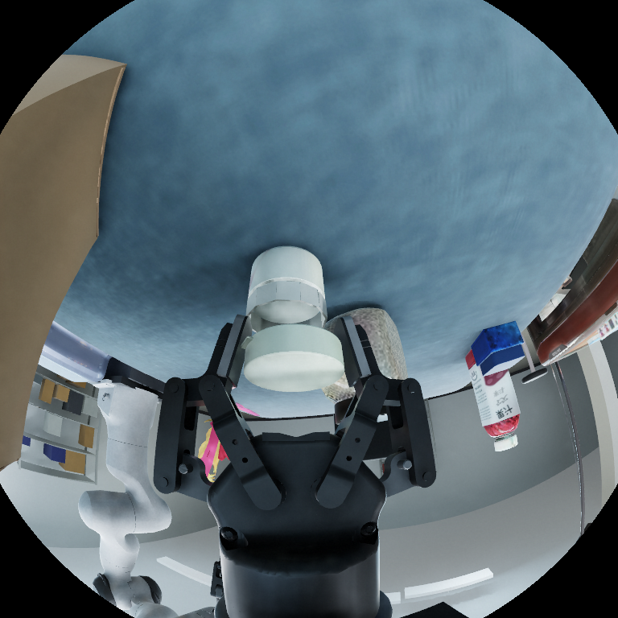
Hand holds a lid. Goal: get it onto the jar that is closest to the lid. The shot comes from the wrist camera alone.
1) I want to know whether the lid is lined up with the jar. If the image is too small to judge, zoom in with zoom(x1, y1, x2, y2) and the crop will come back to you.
zoom(180, 260, 340, 420)
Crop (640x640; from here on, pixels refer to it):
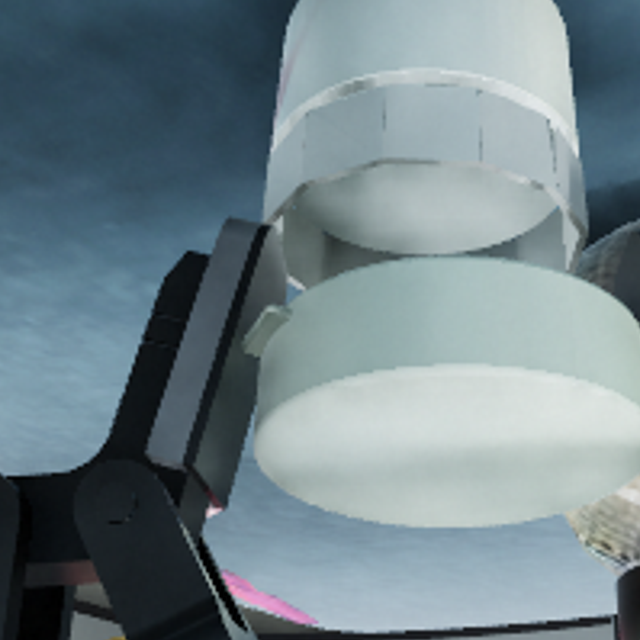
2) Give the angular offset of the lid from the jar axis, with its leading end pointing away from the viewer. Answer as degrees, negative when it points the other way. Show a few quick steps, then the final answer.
If it were straight, the lid would be seen about 67° from end-on
It's seen about 62° from end-on
Its rear end leans 67 - 62 = 5° toward the viewer, so its leading end points away from the viewer
Answer: 5
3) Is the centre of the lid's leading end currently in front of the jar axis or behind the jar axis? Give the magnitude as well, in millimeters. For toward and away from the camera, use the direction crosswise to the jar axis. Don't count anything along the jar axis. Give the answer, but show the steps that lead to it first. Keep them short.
Leading end at x=453, y=360, jar at x=424, y=251
Gap along the axis ≈ 22.2 mm
Pushed straight on, it lands at x=450, y=226
Its miss has a component of 25.5 px toward the viewer
Scale that way ≈ 3.26 px/mm
Offset = 25.5 / 3.26 = 7.8 mm
Answer: in front, 7.8 mm
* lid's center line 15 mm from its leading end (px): x=455, y=459
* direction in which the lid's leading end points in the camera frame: [-0.05, -0.79, 0.61]
